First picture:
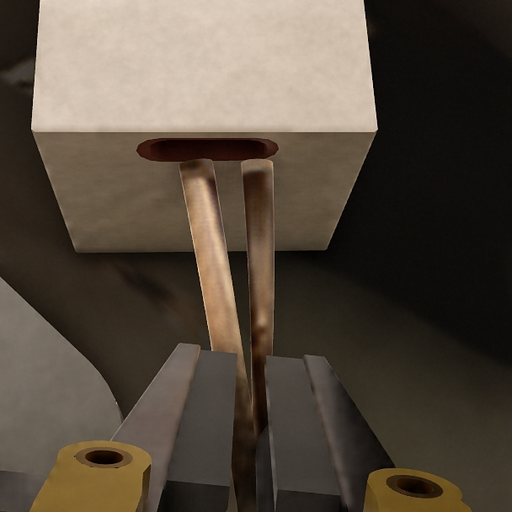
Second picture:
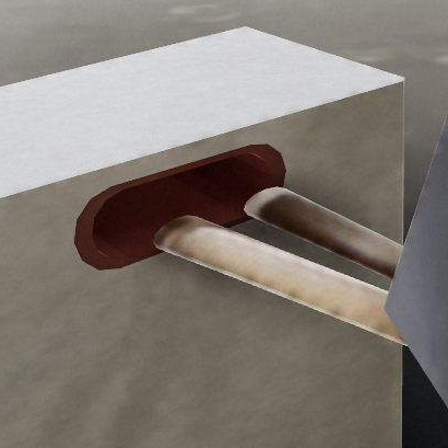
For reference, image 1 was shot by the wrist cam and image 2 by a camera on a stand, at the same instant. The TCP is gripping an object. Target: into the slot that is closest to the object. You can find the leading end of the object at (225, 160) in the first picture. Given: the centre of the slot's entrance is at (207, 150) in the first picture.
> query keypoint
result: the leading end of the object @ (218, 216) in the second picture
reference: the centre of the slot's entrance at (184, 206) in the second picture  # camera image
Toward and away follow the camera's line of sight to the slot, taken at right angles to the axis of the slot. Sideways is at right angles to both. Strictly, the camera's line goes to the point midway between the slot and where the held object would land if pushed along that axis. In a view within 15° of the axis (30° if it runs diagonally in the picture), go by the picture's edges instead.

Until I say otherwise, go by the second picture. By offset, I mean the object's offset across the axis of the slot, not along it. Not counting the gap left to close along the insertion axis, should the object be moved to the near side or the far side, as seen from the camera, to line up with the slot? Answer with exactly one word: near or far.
near
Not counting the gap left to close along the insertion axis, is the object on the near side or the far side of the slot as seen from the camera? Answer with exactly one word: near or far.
far
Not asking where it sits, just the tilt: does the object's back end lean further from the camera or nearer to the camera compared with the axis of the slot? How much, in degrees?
further, 1°
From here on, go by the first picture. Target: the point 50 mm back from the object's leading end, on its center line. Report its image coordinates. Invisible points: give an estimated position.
(247, 368)
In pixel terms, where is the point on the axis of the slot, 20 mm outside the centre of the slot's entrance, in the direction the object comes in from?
(209, 229)
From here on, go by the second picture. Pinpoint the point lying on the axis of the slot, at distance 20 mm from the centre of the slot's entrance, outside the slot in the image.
(273, 257)
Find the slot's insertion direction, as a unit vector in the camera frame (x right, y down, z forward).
[-0.51, -0.34, 0.79]
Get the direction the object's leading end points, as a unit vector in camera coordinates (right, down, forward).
[-0.56, -0.28, 0.78]
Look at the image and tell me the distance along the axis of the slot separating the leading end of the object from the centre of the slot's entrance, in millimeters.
1.6 mm
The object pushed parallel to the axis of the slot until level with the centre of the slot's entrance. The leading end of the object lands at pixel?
(212, 212)
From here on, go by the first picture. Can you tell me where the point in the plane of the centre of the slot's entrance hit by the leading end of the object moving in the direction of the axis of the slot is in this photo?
(225, 154)
